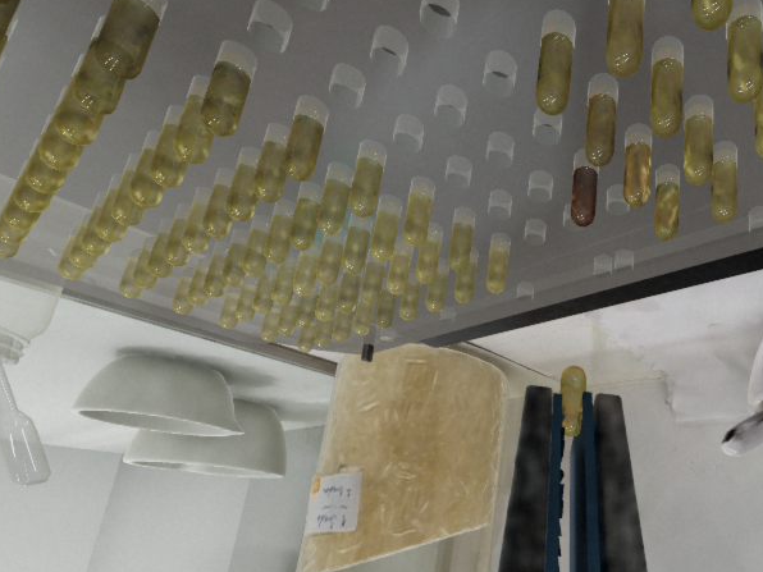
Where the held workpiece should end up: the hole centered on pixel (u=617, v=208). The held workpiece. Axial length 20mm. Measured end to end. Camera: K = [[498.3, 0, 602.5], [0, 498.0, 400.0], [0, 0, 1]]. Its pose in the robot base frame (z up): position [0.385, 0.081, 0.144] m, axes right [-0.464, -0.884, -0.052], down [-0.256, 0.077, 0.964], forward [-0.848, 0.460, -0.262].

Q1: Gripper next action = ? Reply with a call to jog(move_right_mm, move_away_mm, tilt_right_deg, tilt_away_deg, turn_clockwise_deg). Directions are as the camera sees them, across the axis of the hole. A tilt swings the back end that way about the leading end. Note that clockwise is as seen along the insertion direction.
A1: jog(8.8, 4.7, -2, 23, 0)

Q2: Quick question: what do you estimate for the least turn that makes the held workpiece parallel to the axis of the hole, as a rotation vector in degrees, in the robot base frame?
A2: [-14, -19, 0]

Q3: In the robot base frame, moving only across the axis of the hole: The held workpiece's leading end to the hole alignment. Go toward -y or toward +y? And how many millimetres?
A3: 5.3 mm -y

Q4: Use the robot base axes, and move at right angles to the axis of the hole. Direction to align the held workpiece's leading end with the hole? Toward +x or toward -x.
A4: -x
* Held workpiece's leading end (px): (574, 368)
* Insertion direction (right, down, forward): [0.05, -0.96, 0.26]
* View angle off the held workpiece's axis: 48°
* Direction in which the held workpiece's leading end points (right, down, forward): [-0.01, -0.78, 0.62]

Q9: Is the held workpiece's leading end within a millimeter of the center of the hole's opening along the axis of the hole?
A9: No
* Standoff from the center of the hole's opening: 49.4 mm
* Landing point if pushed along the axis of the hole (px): (586, 195)
